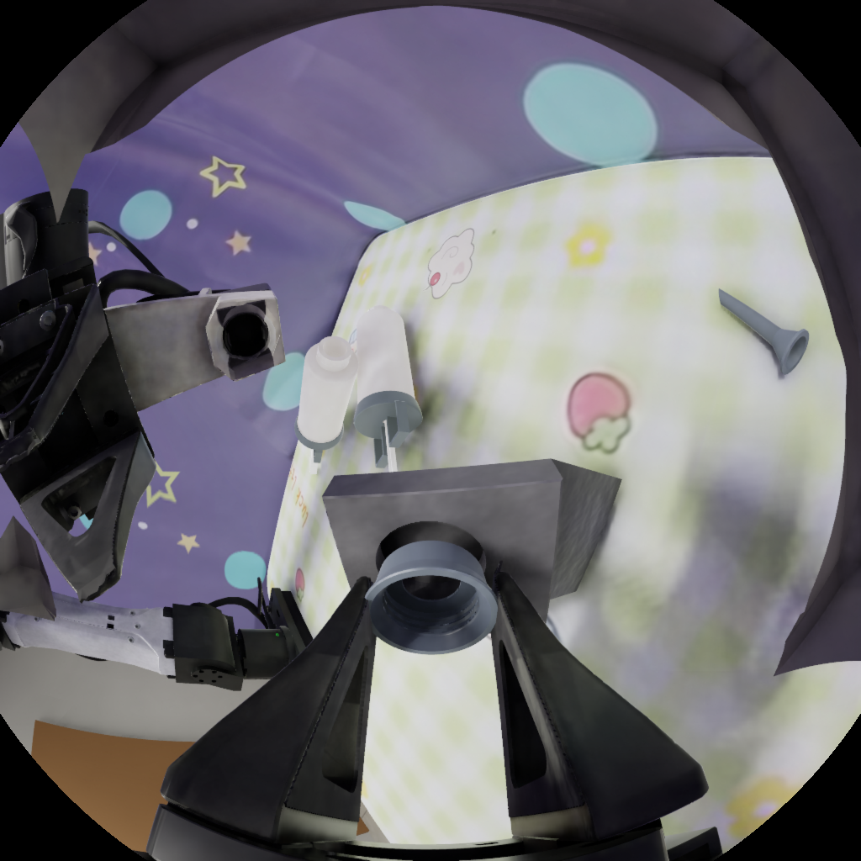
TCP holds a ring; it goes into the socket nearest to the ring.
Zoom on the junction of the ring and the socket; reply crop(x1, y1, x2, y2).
crop(330, 430, 560, 660)
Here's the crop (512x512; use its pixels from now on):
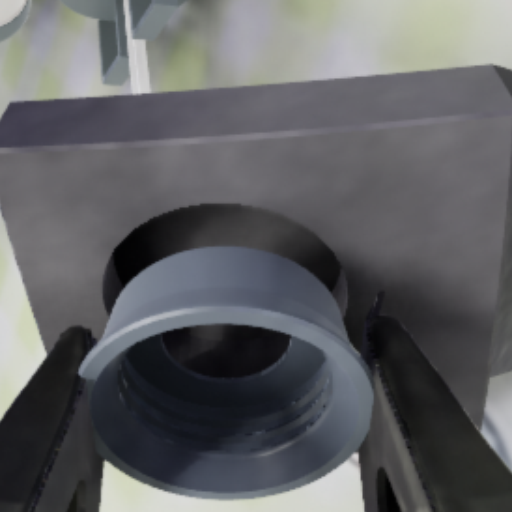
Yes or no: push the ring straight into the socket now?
Yes. It's lined up and straight, so guide it straight in.
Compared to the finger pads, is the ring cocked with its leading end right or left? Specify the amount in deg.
0°
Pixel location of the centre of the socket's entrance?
(224, 301)
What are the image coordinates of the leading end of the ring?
(226, 333)
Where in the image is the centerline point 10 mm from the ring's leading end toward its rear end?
(225, 387)
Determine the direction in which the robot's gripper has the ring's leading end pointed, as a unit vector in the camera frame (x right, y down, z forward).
[0.02, -0.33, 0.94]
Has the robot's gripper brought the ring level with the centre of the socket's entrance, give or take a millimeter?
No
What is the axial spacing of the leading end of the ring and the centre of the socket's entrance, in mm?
6.3
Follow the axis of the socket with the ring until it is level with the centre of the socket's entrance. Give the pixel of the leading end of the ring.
(228, 302)
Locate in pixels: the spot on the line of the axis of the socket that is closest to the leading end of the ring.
(222, 332)
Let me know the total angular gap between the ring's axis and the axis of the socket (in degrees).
2
